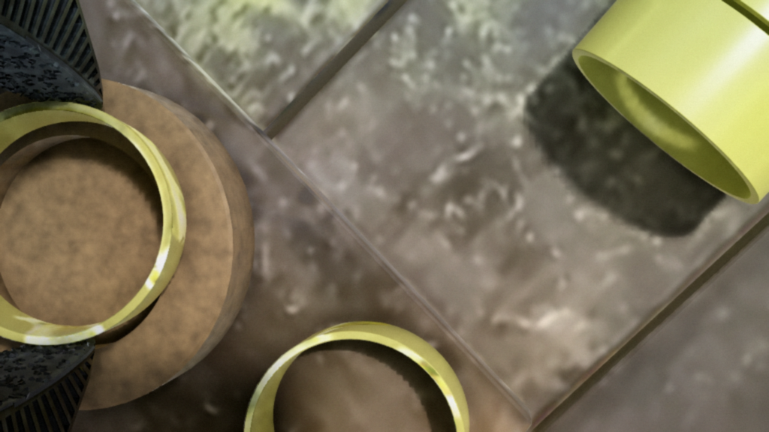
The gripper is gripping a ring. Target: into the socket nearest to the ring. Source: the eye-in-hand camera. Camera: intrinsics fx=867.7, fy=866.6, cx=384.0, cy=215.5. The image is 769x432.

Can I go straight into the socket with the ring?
Not yet. Swing the ring's rear end 13° further from the camera, pivoting on its leading end. Move the ring 4.7 mm toward the bottom of the picture and 5.7 mm further from the camera. Then slide it straight in.
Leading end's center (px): [76, 223]
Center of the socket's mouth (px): [69, 244]
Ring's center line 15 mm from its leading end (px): [57, 222]
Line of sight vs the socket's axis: 28°
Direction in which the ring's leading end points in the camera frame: [-0.07, 0.02, 1.00]
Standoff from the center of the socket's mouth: 6.4 mm
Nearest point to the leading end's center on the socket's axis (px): [56, 245]
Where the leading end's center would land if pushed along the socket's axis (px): [90, 222]
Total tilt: 13°
